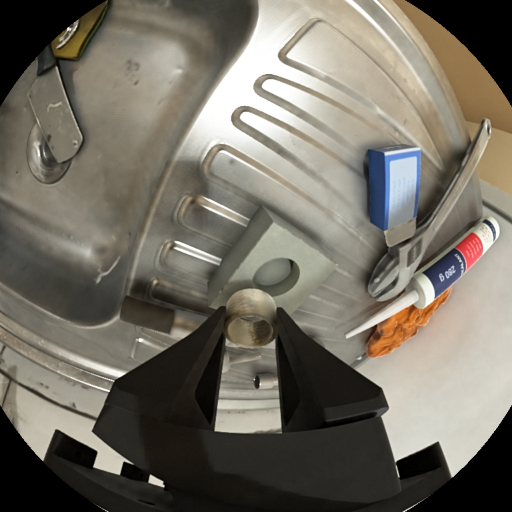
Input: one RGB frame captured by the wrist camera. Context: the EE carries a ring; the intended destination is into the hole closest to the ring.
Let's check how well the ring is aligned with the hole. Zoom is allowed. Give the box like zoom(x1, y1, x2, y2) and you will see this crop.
zoom(190, 240, 340, 390)
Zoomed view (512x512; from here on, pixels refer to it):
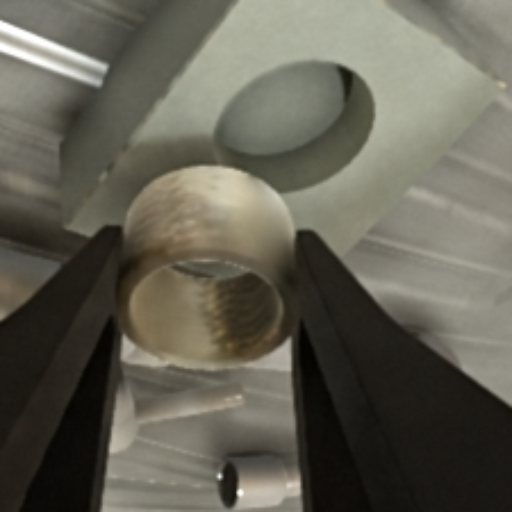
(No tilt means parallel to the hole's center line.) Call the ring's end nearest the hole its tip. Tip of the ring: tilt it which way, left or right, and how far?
11° to the left
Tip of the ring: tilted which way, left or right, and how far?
11° to the right
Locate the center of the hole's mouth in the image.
[296, 131]
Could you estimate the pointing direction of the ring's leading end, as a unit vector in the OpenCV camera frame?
[0.01, -0.46, 0.89]
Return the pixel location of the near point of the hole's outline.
[277, 66]
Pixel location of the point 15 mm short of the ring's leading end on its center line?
[207, 291]
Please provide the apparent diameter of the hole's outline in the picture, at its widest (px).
170
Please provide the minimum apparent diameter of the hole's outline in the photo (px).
123
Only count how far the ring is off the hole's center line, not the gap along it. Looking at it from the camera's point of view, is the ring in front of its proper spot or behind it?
behind
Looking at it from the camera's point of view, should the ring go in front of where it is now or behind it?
front
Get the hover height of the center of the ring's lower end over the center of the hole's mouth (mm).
11.4
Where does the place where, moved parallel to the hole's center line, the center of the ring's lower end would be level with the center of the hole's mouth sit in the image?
[197, 186]
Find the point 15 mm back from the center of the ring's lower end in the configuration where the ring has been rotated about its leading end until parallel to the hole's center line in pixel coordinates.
[227, 296]
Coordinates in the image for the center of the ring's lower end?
[209, 230]
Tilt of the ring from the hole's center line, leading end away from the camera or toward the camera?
Away
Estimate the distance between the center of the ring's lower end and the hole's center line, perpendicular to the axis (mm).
21.3
